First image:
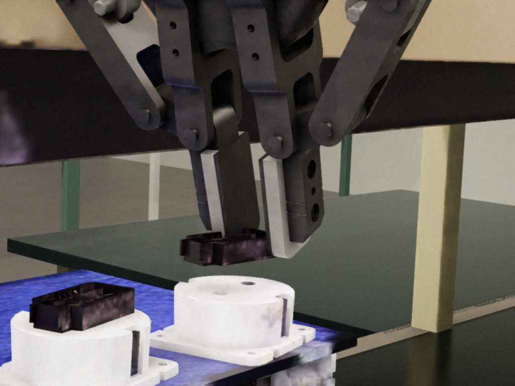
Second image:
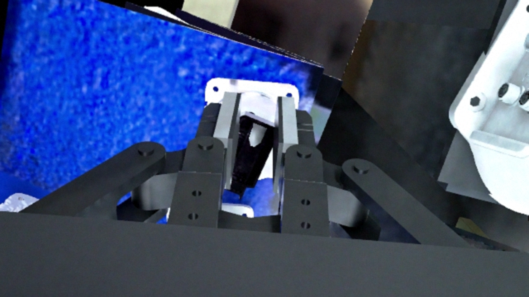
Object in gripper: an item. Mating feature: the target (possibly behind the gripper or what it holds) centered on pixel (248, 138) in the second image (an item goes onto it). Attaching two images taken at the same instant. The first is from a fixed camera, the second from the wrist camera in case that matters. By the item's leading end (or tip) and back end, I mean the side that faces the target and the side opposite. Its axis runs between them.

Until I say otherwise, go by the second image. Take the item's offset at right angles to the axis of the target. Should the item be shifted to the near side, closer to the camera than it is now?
Yes
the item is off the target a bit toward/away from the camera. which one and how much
away, 3.2 mm
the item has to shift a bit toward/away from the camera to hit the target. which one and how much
toward, 3.2 mm
